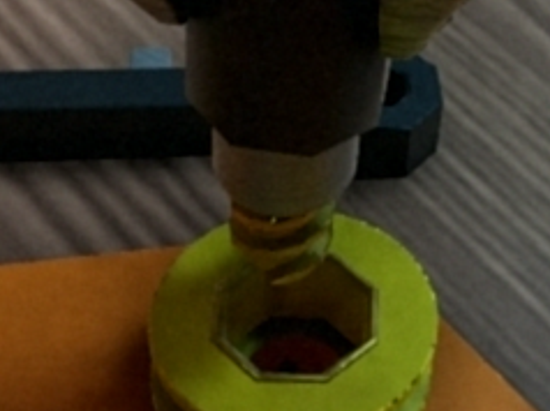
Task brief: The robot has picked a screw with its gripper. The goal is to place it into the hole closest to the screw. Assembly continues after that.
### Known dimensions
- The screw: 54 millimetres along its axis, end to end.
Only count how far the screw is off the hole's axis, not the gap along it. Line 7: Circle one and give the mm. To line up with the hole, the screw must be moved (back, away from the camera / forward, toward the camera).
Forward, toward the camera, 6.2 mm
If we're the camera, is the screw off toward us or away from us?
away from us
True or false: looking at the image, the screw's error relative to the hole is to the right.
False
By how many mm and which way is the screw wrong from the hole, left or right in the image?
2.2 mm left
